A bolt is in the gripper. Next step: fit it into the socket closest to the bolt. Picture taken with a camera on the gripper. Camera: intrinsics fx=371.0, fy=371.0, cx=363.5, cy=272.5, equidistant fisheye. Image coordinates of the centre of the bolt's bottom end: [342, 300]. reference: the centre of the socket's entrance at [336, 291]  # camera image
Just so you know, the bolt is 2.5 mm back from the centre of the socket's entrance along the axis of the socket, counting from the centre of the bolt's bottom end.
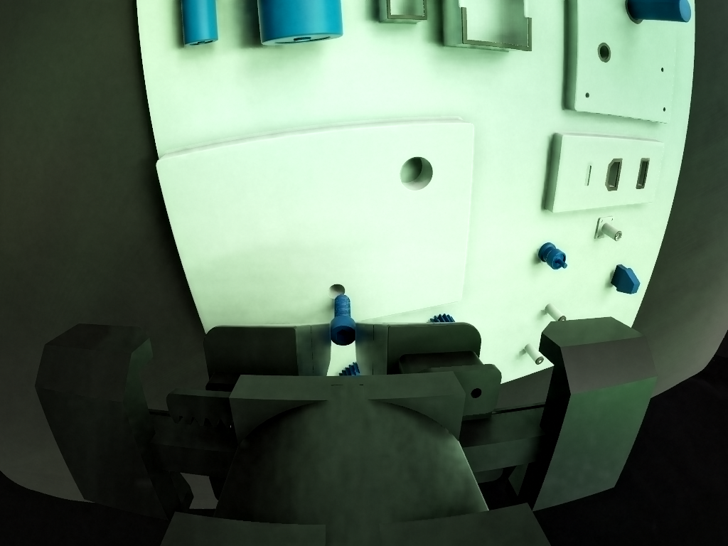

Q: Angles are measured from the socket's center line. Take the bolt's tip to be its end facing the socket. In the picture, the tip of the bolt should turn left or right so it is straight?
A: left

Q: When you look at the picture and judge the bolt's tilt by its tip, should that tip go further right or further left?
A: The tip should go further left.

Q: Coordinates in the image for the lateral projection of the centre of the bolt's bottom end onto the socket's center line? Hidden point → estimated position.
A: [337, 294]

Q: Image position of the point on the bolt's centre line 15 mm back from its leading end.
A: [342, 318]

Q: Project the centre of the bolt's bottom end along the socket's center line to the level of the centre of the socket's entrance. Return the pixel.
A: [341, 298]

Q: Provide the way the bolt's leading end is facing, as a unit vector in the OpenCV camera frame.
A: [-0.06, -0.51, 0.86]

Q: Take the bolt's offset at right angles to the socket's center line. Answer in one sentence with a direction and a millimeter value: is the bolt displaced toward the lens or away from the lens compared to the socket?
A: It is displaced 5.0 mm away from the lens.

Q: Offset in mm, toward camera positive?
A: -5.0 mm

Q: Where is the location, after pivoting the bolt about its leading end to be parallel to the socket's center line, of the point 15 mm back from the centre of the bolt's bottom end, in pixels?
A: [348, 317]
